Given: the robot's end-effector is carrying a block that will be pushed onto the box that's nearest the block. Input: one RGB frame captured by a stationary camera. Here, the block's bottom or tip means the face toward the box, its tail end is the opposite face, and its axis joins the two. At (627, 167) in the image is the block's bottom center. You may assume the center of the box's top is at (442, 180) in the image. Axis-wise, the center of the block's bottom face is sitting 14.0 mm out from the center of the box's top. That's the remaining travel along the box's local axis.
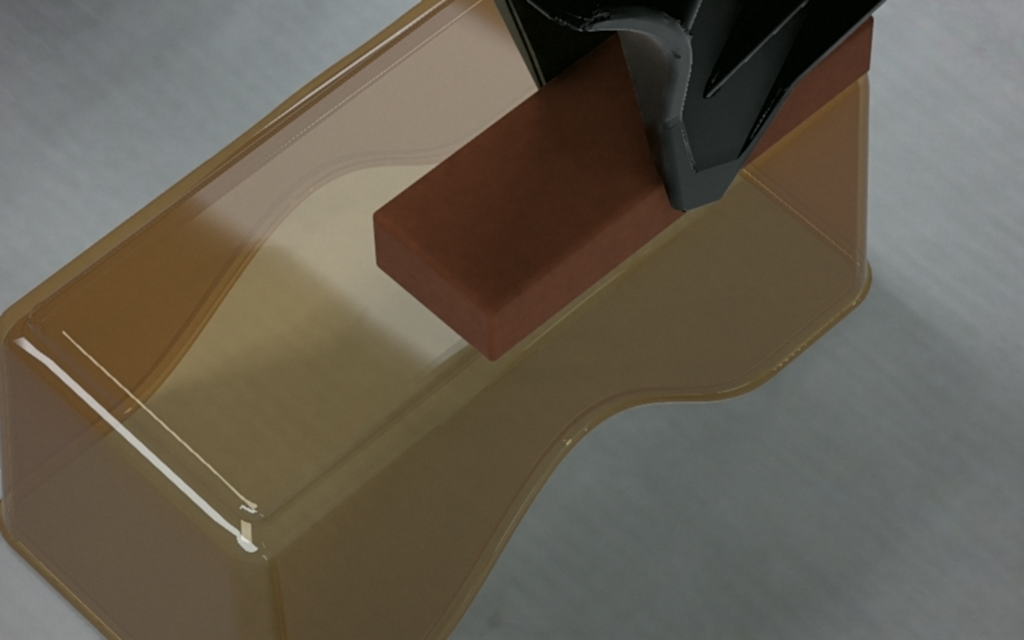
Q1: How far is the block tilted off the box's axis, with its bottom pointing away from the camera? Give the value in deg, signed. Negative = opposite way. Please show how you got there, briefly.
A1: If it were straight, the block would be seen about 37° from end-on
It's seen about 39° from end-on
Its tail end leans 39 - 37 = 2° further from the camera, so its bottom points nearer to the camera
Answer: -2
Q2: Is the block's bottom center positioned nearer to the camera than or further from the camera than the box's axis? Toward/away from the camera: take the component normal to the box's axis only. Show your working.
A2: Bottom at (627, 167), box at (442, 180)
Gap along the axis ≈ 14.0 mm
Pushed straight on, it lands at (624, 215)
Its miss has a component of 31.2 px nearer to the camera
Scale that way ≈ 4.65 px/mm
Offset = 31.2 / 4.65 = 6.7 mm
Answer: Nearer
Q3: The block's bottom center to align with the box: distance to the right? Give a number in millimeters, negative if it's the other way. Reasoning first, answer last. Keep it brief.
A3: Bottom at (627, 167), box at (442, 180)
Gap along the axis ≈ 14.0 mm
Pushed straight on, it lands at (624, 215)
Its miss has a component of 183.4 px to the right
Scale that way ≈ 5.76 px/mm
Offset = 183.4 / 5.76 = 31.8 mm
Answer: -31.8
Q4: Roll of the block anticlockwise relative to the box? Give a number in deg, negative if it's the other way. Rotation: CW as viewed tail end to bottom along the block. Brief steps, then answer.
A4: Across its bottom, its midline runs from (432, 316) to (811, 26)
Matched to the box, that would run from (434, 317) to (810, 24)
So it's rolled about 1° clockwise
Answer: -1
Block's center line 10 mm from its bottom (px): (627, 129)
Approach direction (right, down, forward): [-0.01, 0.57, 0.82]
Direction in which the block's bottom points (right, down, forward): [0.02, 0.60, 0.80]
